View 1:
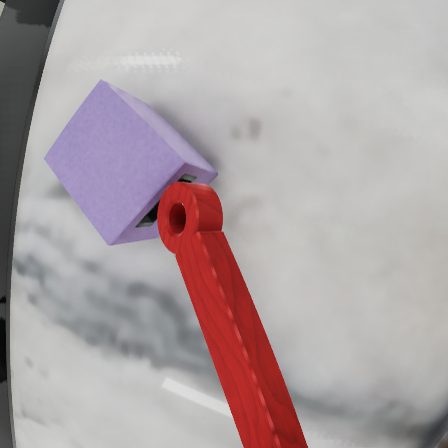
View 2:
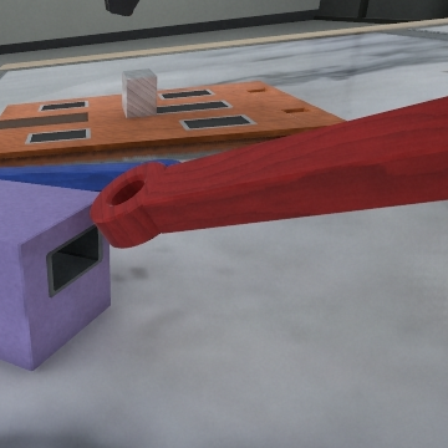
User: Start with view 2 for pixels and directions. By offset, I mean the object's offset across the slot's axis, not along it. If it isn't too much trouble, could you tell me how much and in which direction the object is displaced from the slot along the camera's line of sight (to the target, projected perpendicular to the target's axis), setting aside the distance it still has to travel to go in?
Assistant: 3.3 mm away from the camera
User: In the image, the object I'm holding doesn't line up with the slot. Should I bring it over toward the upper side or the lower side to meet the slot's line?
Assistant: lower
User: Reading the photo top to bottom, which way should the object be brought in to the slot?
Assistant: Toward the bottom
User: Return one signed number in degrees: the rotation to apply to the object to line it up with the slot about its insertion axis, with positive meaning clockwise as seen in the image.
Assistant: 24
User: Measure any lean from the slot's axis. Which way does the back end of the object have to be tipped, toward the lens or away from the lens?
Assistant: Away from the lens
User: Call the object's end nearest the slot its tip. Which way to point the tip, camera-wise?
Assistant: Toward the camera.
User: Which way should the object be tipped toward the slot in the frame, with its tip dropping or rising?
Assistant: rising
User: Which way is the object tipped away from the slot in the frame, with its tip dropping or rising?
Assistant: dropping
